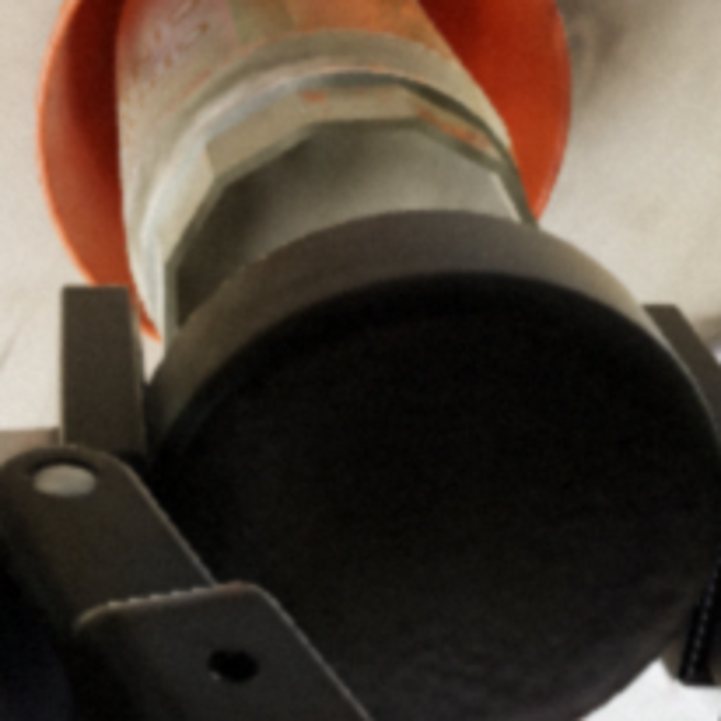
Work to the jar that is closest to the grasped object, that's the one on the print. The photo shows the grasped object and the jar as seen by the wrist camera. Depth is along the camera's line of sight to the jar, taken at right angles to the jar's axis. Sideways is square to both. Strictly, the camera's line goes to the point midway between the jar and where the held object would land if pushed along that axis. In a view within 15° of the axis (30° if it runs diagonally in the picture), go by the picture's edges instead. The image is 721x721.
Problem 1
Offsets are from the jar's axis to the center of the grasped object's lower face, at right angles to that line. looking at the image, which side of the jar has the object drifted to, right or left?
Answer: left

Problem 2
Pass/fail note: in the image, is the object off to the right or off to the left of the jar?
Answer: Off to the left

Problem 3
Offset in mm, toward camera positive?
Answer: 1.5 mm
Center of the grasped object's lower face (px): [400, 460]
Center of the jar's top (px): [355, 305]
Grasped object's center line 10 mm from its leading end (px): [421, 518]
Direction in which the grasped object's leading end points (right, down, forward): [-0.03, -0.50, 0.86]
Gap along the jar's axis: 0.0357 m
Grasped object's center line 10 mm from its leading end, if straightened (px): [422, 518]
